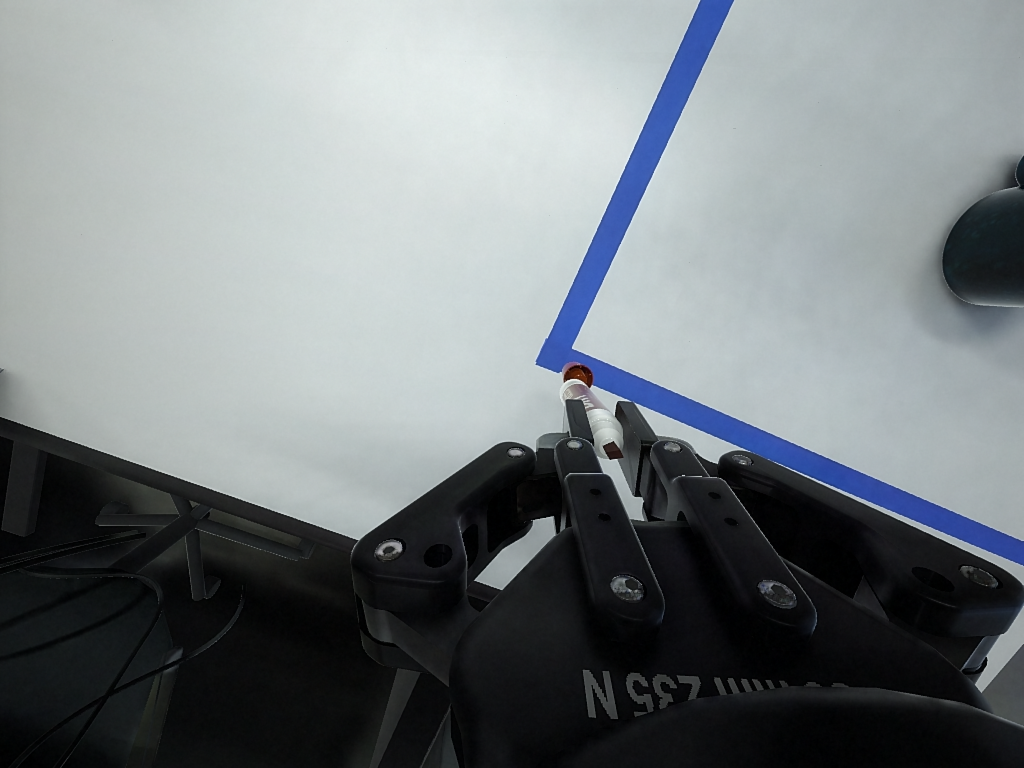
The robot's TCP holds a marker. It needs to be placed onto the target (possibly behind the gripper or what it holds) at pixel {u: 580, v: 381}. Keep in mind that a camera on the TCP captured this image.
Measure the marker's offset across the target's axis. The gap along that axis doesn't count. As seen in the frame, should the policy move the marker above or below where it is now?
Above
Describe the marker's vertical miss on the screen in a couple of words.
Too far down
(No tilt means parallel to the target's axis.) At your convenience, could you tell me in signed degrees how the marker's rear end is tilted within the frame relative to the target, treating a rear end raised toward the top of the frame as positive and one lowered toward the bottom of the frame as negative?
+4°
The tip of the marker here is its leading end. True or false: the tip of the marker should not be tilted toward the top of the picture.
False
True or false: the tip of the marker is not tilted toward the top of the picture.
True
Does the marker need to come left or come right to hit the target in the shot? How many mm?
Right, 4.0 mm
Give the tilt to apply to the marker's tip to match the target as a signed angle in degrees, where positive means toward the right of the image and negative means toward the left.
-3°
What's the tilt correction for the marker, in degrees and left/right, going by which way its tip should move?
3° left
